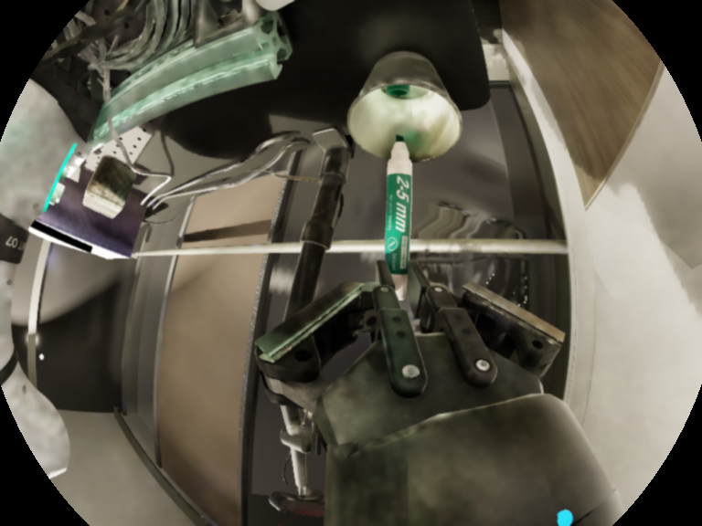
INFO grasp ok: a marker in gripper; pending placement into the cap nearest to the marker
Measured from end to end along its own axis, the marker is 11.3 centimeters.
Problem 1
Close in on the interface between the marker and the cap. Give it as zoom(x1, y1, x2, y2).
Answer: zoom(350, 70, 480, 200)
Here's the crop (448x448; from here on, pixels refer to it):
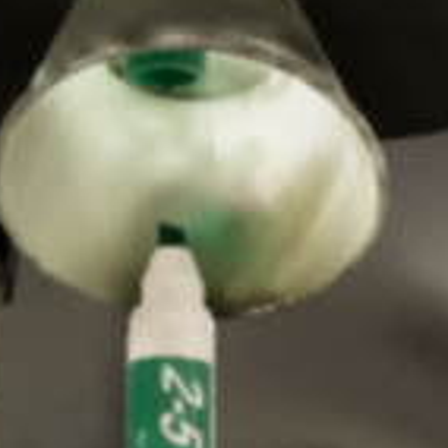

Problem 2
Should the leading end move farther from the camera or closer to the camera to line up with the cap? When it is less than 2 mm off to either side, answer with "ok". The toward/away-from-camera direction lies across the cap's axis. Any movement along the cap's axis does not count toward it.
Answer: closer

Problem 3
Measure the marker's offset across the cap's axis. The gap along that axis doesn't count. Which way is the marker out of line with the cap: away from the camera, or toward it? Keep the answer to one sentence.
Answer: It is out of line away from the camera.

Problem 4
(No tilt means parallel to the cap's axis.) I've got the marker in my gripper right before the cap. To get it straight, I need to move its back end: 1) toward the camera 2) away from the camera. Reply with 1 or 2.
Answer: 2

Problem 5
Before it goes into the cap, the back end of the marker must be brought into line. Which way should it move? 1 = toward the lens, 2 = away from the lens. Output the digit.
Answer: 2
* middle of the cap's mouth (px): (166, 77)
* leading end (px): (169, 223)
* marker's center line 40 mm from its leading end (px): (167, 412)
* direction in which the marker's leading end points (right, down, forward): [0.04, -0.99, -0.10]
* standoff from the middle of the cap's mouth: 29.7 mm
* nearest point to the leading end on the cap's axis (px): (169, 217)
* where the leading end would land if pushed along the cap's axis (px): (166, 88)
